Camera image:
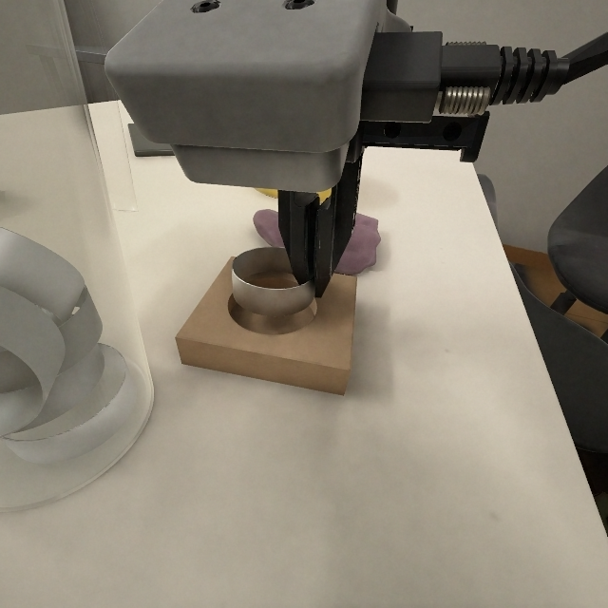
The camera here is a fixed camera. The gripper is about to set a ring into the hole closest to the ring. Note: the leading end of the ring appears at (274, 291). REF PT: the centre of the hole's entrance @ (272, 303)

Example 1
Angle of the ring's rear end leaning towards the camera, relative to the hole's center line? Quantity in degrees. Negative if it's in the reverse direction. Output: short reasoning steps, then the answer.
Lower end at (274, 291)
10 mm back along its center line: (274, 276)
If it were straight, that would be at (274, 277)
The difference has a component of 0.6 px further from the camera
At about 1.01 px/mm, that's 0.6 / 1.01 = 0.6 mm
Its rear end leans asin(0.6 / 10) = 3° that way, so its lower end points nearer to the camera
Answer: -3

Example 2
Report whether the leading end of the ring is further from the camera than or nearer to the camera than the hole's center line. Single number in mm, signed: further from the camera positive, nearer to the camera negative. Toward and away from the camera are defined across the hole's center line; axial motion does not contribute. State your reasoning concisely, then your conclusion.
Lower end at (274, 291), hole at (272, 303)
Gap along the axis ≈ 1.6 mm
Pushed straight in, it lands at (274, 293)
Its miss has a component of 9.8 px further from the camera
Scale that way ≈ 1.08 px/mm
Offset = 9.8 / 1.08 = 9.1 mm
Answer: +9.1

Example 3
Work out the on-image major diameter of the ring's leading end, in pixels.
81

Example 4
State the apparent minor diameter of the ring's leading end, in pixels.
45

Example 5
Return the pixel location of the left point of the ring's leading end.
(233, 290)

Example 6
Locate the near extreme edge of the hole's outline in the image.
(272, 335)

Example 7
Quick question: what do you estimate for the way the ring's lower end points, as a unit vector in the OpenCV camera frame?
[-0.08, 0.80, 0.59]

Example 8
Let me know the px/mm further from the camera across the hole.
1.1
